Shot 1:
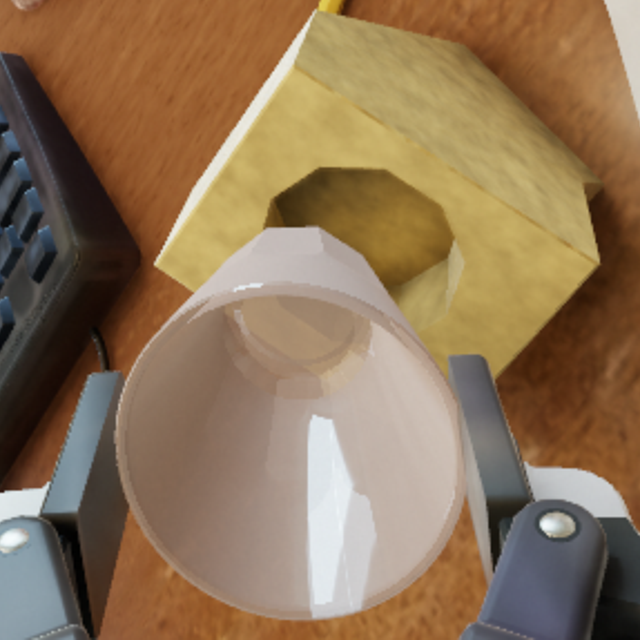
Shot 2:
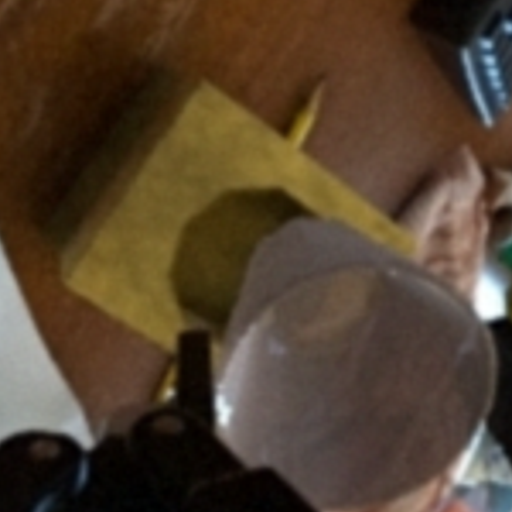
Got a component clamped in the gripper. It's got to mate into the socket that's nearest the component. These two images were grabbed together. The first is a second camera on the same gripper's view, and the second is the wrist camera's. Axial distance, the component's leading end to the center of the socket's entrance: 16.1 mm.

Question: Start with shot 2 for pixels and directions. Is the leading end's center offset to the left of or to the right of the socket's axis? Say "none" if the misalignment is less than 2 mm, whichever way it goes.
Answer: Right
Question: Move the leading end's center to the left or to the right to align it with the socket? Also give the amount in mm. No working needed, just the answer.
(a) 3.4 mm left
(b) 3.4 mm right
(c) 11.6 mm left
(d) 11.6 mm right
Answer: c
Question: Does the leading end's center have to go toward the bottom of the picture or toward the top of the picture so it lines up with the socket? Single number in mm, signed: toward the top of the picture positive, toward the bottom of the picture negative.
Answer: -1.5
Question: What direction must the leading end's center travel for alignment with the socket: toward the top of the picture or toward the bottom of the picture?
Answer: Down
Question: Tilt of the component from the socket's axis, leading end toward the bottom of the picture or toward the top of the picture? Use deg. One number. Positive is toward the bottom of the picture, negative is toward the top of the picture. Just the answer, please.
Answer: -9.5
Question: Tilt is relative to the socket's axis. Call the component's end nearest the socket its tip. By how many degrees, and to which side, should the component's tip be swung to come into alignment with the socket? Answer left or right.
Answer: 7.6 degrees, left
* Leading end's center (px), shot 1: [298, 300]
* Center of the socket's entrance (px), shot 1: [357, 257]
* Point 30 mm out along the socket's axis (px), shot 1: [343, 339]
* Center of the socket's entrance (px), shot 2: [254, 271]
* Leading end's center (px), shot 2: [312, 279]
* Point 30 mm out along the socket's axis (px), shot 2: [283, 301]
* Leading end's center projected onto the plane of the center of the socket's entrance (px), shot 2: [294, 264]
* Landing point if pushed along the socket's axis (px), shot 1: [308, 260]
